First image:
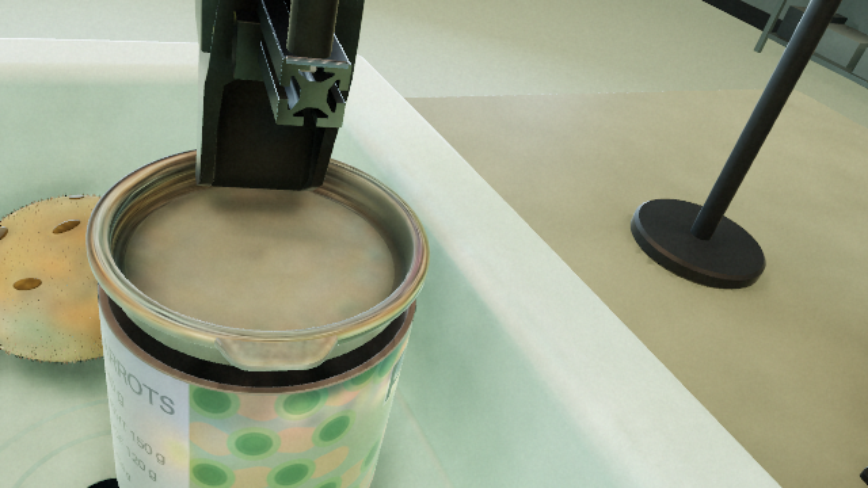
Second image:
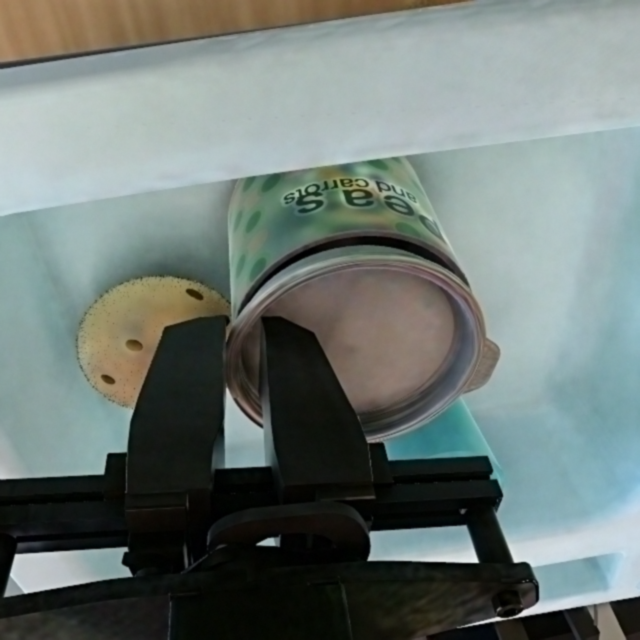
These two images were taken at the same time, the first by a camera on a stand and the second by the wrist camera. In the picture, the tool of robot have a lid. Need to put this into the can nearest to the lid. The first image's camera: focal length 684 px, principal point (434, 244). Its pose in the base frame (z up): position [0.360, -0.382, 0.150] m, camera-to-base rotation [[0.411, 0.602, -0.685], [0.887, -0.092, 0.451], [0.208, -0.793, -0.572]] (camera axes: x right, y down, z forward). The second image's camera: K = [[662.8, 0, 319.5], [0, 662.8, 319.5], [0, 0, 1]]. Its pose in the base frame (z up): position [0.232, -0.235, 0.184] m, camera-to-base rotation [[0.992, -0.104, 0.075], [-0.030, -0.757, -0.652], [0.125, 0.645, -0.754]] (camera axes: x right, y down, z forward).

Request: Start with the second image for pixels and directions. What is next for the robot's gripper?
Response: Shift the lid 1.3 mm right. Then push it straight in.
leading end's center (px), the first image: (266, 262)
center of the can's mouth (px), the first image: (267, 275)
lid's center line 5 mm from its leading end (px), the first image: (268, 243)
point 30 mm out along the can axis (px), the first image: (278, 148)
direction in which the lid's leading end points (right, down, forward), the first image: [-0.20, 0.79, 0.57]
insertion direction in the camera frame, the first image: [-0.21, 0.79, 0.57]
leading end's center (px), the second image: (351, 339)
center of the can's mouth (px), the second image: (354, 332)
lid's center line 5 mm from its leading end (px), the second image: (354, 352)
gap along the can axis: 2.4 mm
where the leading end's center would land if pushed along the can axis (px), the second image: (349, 333)
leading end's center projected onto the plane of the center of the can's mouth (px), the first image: (265, 271)
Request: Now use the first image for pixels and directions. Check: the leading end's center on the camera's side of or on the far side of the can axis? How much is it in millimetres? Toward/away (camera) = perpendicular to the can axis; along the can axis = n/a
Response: 1.3 mm to the far side
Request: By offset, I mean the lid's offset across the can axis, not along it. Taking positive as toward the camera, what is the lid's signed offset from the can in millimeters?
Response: -1.3 mm
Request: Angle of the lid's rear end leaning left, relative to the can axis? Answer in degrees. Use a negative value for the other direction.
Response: 0
